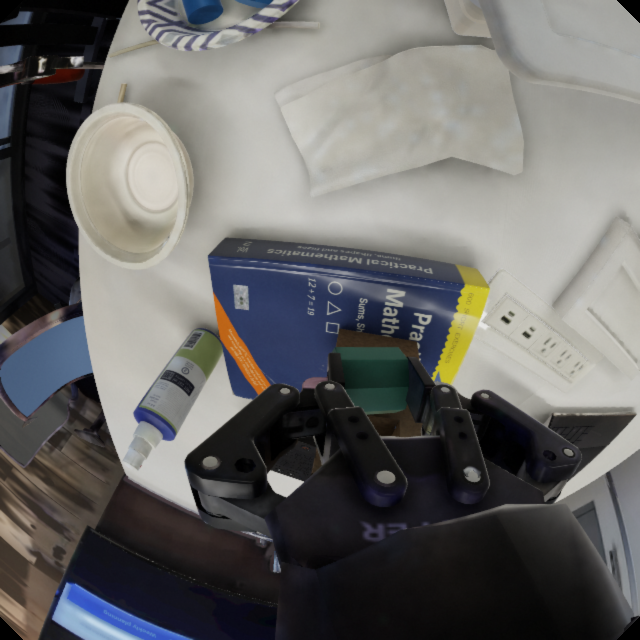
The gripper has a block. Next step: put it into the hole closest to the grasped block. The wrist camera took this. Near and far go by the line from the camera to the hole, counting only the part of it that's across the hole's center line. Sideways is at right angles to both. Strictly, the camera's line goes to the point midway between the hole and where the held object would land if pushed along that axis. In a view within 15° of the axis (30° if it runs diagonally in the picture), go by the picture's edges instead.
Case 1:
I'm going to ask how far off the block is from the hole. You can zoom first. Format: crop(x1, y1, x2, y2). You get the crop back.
crop(250, 280, 470, 500)
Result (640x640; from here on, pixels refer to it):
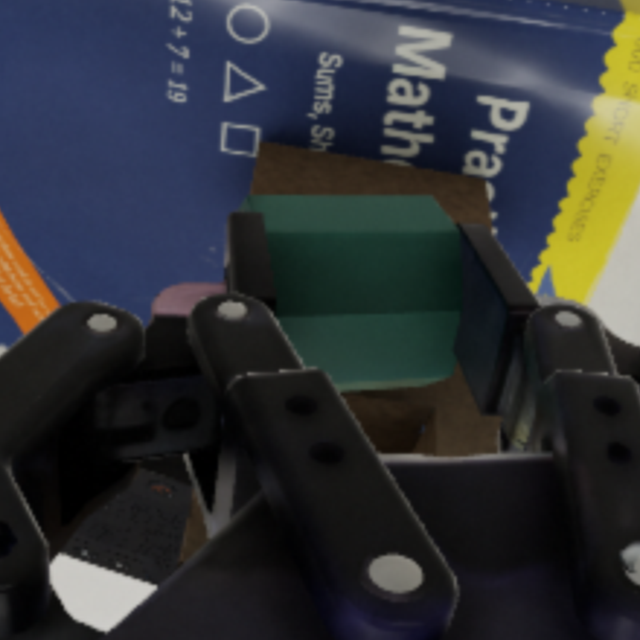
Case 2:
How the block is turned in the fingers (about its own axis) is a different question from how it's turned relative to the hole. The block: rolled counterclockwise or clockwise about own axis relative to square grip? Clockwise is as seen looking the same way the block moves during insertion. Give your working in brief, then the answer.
Across its leading end, its midline runs from [233, 372] to [412, 364]
Square in the fingers, that would run from [232, 363] to [415, 372]
So it's rolled about 8° counterclockwise
Answer: counterclockwise
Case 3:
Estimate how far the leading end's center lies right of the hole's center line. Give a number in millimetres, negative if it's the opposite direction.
-10.3
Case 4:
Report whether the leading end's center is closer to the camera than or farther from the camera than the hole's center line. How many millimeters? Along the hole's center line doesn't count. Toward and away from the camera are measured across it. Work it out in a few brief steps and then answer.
Leading end at [325, 369], hole at [340, 468]
Gap along the axis ≈ 11.6 mm
Pushed straight in, it lands at [315, 399]
Its miss has a component of 56.8 px farther from the camera
Scale that way ≈ 3.74 px/mm
Offset = 56.8 / 3.74 = 15.2 mm
Answer: 15.2 mm farther
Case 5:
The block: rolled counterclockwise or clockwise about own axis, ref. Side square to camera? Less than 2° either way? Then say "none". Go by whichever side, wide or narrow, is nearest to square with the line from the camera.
counterclockwise
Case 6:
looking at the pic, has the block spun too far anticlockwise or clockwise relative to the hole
anticlockwise
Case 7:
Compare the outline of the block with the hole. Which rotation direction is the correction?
Clockwise
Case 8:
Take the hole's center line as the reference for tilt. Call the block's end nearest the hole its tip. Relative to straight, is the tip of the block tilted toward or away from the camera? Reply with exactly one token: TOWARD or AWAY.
TOWARD
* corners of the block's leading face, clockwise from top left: [227, 346], [398, 340], [426, 390], [241, 399]
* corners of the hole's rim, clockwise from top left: [254, 379], [434, 406], [435, 562], [229, 535]
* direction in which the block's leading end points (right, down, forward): [-0.08, 0.93, 0.35]
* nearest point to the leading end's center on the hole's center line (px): [352, 439]
